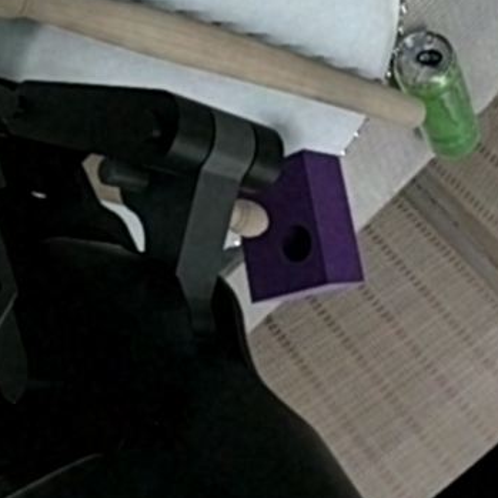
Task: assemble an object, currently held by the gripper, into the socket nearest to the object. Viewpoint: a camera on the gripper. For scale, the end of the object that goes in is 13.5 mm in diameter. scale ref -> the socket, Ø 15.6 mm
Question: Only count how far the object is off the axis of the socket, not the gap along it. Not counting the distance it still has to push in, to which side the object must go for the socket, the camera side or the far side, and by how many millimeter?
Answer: To the camera side, 1 mm.
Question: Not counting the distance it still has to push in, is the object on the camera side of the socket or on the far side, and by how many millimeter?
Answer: On the far side, 1 mm.
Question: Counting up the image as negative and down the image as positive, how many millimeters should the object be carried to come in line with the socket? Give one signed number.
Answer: +7 mm
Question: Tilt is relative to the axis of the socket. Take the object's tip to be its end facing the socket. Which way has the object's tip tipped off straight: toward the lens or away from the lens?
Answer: Toward the lens, by 5°.
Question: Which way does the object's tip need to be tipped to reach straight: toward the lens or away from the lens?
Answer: Away from the lens, by 5°.
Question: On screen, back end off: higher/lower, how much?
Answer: Higher, 11°
